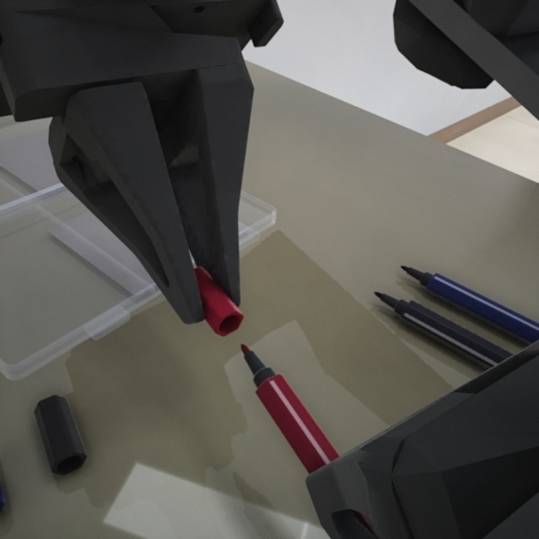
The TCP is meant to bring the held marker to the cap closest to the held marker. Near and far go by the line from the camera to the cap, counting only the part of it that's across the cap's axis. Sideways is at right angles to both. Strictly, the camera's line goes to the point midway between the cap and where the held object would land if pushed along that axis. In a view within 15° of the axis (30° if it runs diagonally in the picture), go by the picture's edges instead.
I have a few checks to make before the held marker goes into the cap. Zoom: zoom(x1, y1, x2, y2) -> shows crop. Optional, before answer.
zoom(160, 290, 310, 440)
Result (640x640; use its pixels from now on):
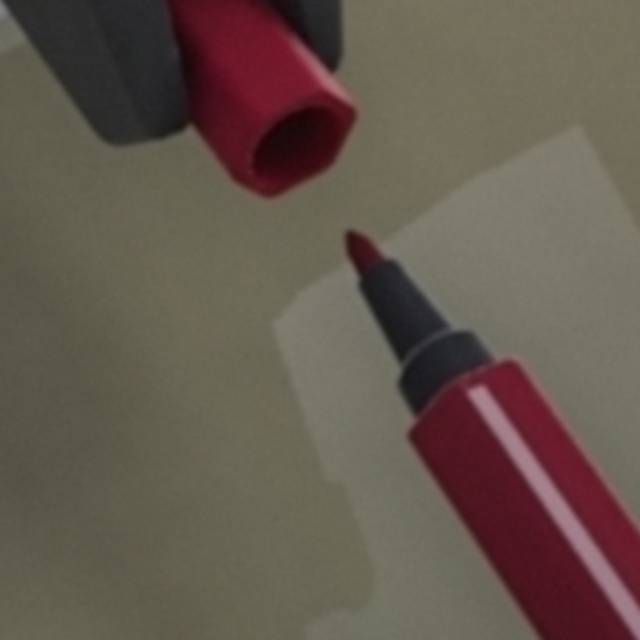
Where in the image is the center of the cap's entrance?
(296, 146)
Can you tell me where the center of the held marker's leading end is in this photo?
(347, 230)
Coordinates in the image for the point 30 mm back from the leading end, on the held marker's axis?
(562, 542)
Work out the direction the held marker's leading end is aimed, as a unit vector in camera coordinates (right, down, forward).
[-0.53, -0.65, 0.54]
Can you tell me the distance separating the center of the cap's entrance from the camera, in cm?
17.5 cm
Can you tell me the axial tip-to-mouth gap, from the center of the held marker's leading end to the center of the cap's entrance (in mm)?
8 mm
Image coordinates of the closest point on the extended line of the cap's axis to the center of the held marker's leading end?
(346, 209)
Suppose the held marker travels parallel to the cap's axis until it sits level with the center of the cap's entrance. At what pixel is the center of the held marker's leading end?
(297, 166)
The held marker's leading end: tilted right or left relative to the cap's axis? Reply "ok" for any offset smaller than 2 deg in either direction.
right
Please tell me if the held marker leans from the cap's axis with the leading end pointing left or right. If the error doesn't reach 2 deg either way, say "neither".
right
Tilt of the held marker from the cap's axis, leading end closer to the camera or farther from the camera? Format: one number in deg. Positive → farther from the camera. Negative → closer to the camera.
-5
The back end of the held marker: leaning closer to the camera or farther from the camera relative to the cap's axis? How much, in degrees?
farther, 5 deg
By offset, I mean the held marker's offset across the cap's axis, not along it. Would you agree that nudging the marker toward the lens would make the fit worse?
No
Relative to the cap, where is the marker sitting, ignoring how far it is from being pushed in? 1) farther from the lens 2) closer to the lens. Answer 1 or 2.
1
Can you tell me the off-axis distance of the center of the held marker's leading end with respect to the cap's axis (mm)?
3 mm
